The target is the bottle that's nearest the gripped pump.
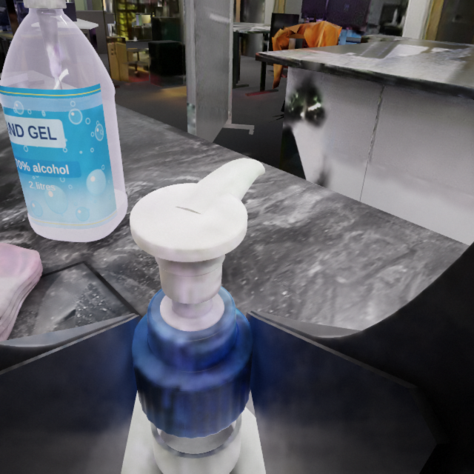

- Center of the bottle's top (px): (196, 415)
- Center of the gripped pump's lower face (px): (195, 386)
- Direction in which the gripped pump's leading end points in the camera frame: [-0.04, 0.80, 0.60]
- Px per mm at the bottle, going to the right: 3.5
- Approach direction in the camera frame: [-0.03, 0.87, 0.50]
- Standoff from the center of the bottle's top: 12.8 mm
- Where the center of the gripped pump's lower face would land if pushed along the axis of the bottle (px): (196, 417)
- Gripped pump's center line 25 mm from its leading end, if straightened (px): (193, 316)
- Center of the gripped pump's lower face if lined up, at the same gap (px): (195, 385)
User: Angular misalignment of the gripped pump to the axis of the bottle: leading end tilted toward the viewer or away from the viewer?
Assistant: Away
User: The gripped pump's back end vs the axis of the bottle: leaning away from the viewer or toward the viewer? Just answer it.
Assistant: Toward
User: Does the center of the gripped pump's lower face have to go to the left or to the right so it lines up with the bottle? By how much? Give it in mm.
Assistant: 0.1 mm right
